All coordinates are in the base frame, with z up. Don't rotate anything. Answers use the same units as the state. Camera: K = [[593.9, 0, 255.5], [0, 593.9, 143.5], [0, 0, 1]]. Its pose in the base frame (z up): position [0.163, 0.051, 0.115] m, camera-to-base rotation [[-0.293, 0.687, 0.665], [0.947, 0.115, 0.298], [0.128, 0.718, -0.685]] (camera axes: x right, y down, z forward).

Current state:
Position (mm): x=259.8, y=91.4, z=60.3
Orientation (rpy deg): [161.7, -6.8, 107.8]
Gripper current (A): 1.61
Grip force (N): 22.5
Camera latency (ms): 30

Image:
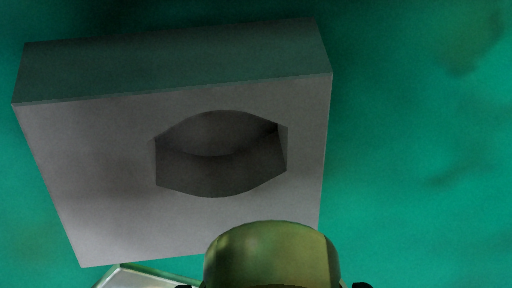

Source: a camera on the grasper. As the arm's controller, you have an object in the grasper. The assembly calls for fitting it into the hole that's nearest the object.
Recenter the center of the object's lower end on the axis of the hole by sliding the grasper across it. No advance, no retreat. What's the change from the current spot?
x=-0.3, y=-8.3, z=0.0
